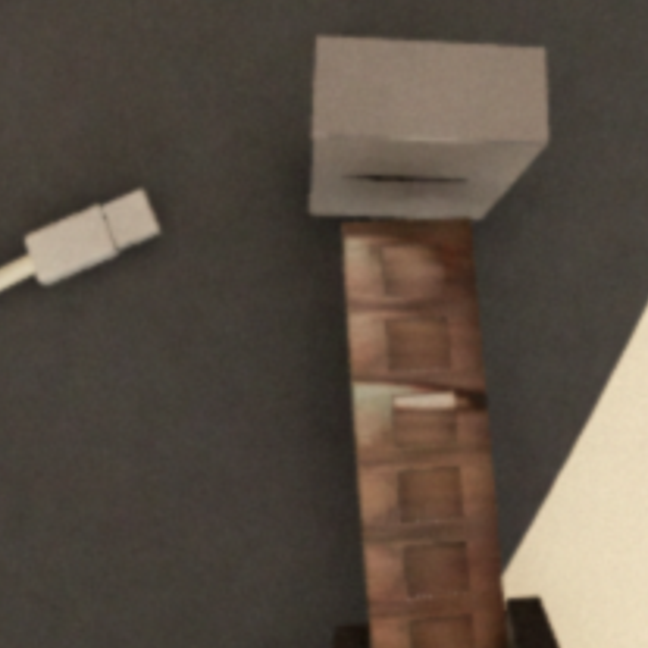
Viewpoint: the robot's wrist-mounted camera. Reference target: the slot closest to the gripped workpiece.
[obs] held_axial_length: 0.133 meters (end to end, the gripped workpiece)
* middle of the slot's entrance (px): (406, 179)
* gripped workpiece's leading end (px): (406, 220)
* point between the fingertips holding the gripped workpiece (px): (439, 640)
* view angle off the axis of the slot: 76°
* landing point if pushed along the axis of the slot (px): (406, 176)
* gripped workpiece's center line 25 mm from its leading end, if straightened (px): (405, 335)
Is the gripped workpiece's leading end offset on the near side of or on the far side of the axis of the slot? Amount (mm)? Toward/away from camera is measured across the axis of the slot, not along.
Hard to tell from this view: probably between 6.0 mm to the near side and 6.0 mm to the far side. A closer look or another angle would help.
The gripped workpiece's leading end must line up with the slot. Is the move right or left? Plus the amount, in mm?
0.1 mm left
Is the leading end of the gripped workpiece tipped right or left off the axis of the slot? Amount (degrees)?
4° left
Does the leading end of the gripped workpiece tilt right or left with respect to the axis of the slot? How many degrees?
4° left
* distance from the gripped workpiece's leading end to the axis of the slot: 2.5 mm
